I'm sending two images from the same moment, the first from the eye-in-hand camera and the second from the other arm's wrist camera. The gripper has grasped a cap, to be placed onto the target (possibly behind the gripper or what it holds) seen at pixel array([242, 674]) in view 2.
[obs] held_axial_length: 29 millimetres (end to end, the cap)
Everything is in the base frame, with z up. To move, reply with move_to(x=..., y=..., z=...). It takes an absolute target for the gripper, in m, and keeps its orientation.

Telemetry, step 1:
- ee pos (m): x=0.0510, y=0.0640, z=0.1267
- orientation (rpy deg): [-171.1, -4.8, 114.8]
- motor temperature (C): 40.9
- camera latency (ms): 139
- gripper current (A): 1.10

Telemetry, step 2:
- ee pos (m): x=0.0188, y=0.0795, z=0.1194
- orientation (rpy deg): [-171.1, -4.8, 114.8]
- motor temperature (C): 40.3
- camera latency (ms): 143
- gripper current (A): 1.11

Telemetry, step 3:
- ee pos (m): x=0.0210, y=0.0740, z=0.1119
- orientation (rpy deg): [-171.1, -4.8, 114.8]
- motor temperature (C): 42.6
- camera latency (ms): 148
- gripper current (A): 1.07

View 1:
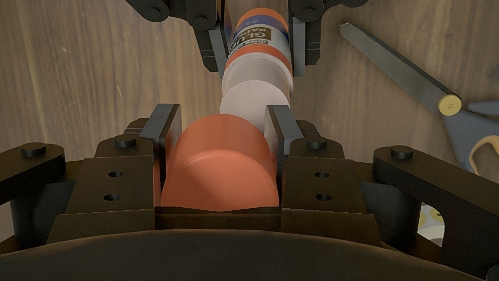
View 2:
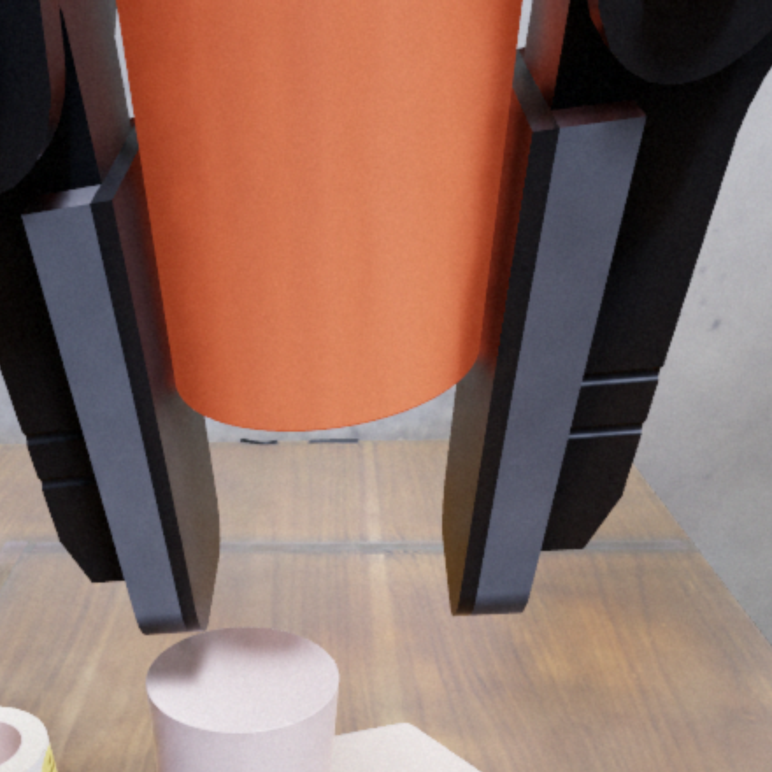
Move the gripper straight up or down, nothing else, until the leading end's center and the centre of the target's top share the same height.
move_to(x=0.0210, y=0.0740, z=0.0795)
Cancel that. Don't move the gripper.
move_to(x=0.0210, y=0.0740, z=0.1119)
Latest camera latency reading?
148 ms
